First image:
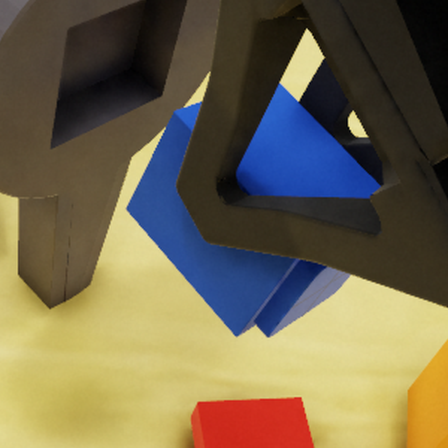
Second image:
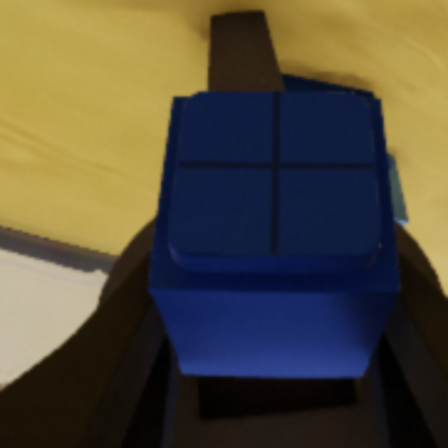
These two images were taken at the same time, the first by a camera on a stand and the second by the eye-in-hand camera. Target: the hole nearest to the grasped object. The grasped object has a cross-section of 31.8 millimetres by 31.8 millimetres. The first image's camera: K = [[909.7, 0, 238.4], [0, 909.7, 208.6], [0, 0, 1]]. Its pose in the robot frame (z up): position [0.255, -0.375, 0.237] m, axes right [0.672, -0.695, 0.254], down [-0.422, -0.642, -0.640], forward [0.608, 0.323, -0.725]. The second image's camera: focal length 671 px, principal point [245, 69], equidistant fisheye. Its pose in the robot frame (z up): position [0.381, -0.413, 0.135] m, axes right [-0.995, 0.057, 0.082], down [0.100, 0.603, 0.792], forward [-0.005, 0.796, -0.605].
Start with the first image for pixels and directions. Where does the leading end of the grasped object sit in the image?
[198, 141]
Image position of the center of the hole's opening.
[120, 66]
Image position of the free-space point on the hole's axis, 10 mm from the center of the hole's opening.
[148, 91]
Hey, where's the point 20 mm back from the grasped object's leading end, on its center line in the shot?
[257, 205]
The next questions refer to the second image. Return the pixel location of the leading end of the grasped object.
[274, 296]
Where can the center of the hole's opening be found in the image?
[271, 333]
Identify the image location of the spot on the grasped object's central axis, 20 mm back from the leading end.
[275, 247]
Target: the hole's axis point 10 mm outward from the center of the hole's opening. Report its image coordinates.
[270, 322]
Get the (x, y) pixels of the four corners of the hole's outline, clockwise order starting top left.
[184, 265], [341, 249], [364, 402], [193, 420]
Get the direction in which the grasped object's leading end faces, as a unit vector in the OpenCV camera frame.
[0.03, 0.68, 0.74]
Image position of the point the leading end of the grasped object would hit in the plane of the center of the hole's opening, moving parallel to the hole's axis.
[276, 333]
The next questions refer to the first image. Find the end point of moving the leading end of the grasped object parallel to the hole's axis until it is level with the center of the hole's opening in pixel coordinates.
[116, 67]
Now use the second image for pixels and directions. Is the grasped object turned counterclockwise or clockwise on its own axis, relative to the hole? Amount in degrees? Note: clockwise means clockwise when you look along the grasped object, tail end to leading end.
7° clockwise
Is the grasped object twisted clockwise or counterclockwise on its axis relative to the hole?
clockwise
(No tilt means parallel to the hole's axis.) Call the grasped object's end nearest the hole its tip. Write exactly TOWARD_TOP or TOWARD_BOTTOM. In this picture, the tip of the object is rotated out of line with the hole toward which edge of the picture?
TOWARD_BOTTOM
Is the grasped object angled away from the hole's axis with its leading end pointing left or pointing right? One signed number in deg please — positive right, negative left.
-1
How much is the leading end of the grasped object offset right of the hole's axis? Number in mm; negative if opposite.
1
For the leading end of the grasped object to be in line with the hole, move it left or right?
left
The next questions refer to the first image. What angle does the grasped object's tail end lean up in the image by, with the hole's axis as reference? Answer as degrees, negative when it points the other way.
-5
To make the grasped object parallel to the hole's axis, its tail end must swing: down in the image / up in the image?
up
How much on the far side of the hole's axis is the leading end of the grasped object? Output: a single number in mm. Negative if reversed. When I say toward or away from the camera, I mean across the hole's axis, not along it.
-1
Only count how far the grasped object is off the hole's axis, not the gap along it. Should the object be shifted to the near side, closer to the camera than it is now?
No
